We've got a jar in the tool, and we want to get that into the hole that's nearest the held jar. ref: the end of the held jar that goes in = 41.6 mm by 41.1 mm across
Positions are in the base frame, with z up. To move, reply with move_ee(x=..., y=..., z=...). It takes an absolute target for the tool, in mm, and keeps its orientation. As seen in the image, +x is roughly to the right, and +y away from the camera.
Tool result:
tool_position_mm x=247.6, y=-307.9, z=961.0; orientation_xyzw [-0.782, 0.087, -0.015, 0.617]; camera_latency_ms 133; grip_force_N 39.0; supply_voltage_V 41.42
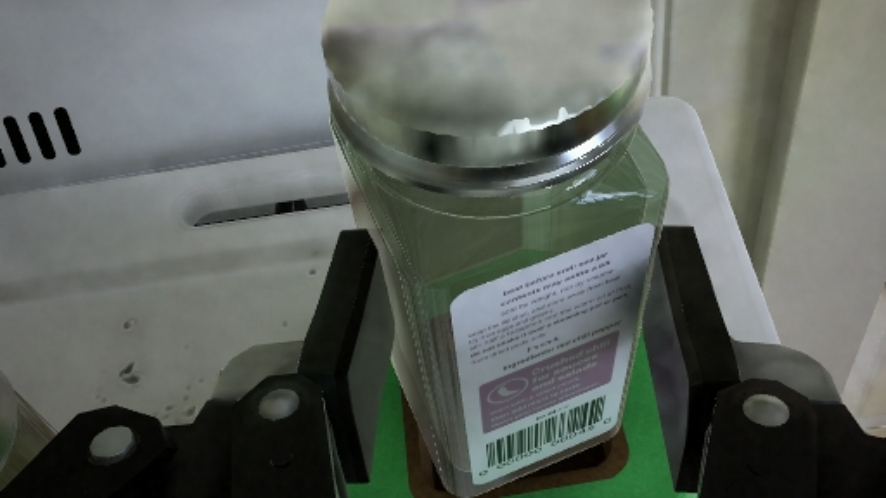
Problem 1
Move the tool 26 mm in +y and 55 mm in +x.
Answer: move_ee(x=302.6, y=-281.9, z=961.0)
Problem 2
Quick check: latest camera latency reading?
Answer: 133 ms
